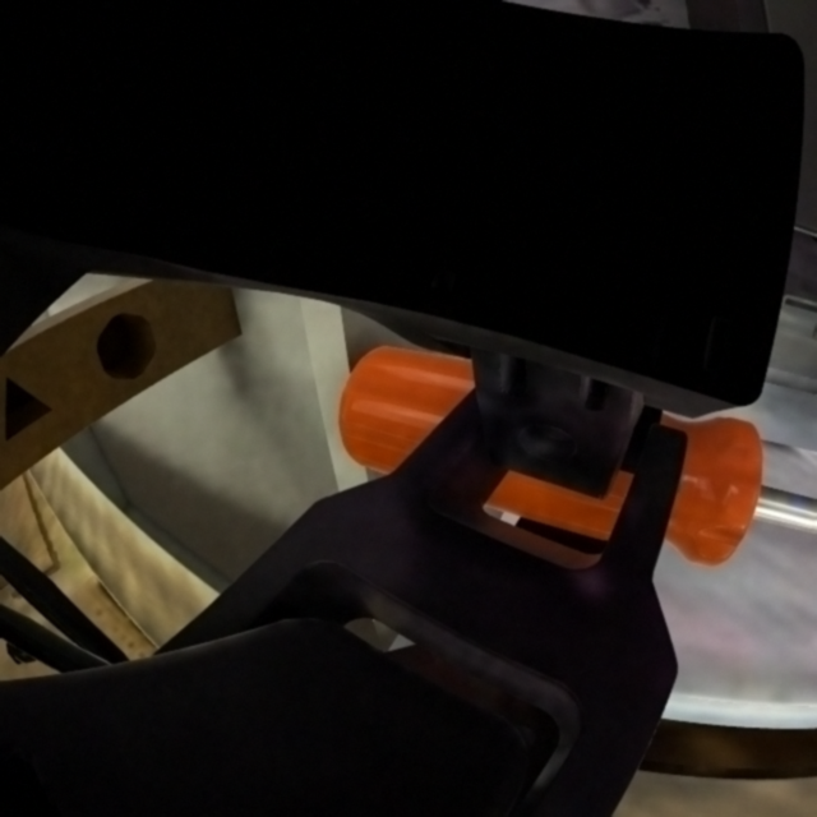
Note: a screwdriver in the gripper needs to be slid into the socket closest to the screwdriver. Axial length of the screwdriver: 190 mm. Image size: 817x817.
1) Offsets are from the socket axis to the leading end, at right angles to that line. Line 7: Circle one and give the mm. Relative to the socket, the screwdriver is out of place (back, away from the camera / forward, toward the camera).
Forward, toward the camera, 1.6 mm
